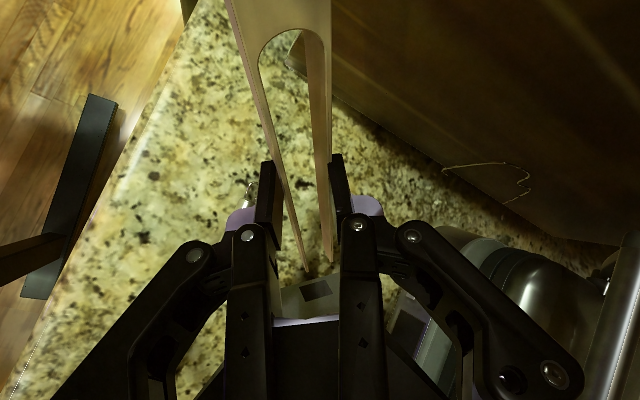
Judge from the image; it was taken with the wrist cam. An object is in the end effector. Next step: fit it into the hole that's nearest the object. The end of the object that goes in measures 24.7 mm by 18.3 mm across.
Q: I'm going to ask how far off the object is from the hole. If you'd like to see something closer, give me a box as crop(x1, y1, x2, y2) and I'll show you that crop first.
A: crop(190, 180, 370, 360)
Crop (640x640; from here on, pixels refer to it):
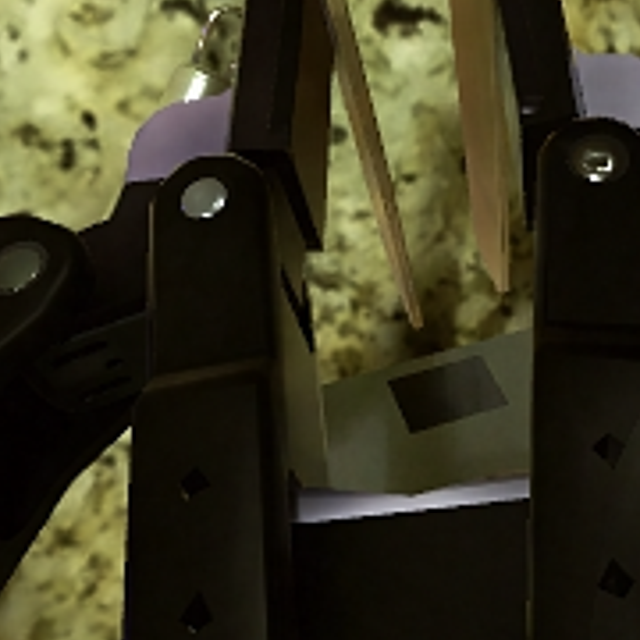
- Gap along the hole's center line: 35.6 mm
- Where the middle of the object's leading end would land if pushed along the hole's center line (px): x=454, y=393
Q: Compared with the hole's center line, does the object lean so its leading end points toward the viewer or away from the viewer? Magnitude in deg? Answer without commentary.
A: Away, 33°
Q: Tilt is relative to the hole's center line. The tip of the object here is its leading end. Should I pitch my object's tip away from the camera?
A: No.
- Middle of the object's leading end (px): x=450, y=282
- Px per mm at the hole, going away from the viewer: 2.8
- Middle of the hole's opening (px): x=447, y=392
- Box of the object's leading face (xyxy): [391, 235, 509, 331]
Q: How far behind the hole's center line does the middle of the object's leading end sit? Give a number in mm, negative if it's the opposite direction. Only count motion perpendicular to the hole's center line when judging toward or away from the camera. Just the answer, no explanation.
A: -0.7
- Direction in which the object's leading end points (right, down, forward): [0.04, 0.52, 0.85]
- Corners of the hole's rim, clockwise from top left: x=386, y=380, x=480, y=354, x=509, y=404, x=410, y=434
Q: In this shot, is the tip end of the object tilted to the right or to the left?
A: It's tilted to the right.
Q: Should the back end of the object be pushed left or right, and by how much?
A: Right, 2°
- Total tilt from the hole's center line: 33°
